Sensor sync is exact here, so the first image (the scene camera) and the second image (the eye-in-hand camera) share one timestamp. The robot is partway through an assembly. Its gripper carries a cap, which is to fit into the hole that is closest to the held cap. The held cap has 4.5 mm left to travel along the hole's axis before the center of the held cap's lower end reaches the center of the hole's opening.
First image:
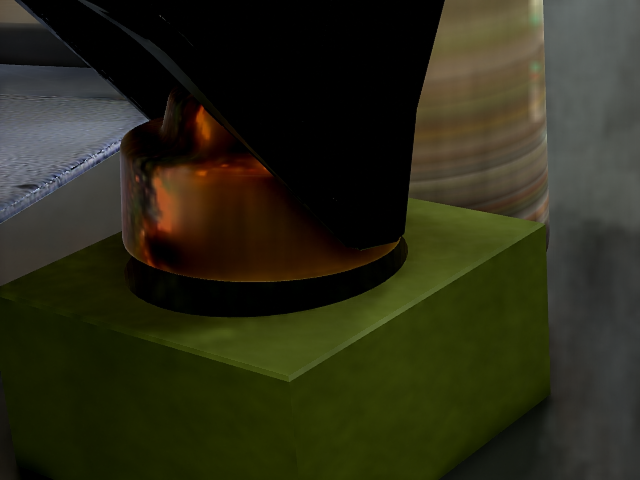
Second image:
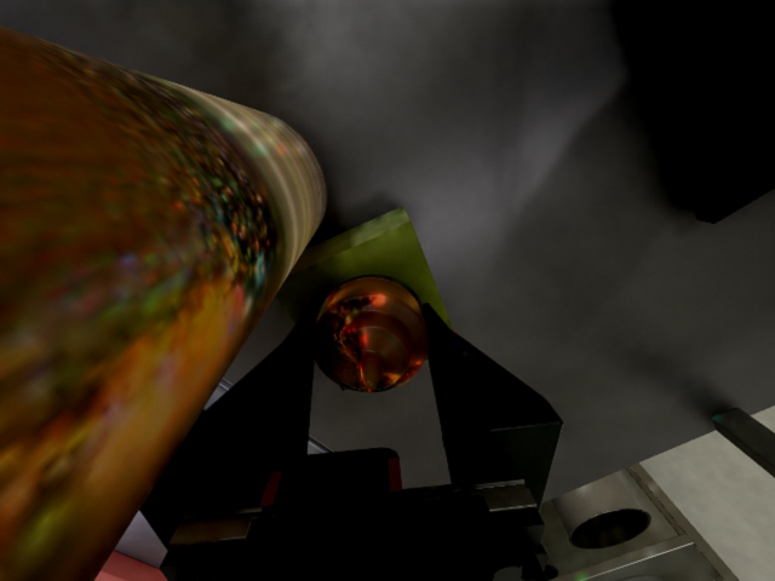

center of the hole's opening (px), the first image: (265, 258)
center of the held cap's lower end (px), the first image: (262, 235)
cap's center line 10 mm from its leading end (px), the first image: (261, 189)
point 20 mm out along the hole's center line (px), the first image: (256, 166)
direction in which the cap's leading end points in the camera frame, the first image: [0.01, 0.95, 0.32]
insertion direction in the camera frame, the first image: [0.08, 0.93, 0.36]
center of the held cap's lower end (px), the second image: (371, 325)
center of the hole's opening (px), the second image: (373, 321)
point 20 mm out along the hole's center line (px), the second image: (373, 343)
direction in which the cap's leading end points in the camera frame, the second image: [-0.05, -0.38, 0.92]
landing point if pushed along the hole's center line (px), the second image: (371, 321)
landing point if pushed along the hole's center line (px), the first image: (264, 256)
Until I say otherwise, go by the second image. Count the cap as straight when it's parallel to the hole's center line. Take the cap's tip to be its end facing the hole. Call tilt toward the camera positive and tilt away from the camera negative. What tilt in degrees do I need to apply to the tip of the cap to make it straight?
+5°
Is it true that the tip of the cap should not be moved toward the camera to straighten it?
No
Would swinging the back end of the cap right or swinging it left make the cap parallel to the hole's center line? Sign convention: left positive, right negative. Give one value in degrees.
-1
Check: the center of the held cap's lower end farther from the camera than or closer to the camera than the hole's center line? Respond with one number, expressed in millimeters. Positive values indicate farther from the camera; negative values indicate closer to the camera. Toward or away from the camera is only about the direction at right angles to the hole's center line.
0
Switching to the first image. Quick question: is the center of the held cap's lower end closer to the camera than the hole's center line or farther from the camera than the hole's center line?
farther
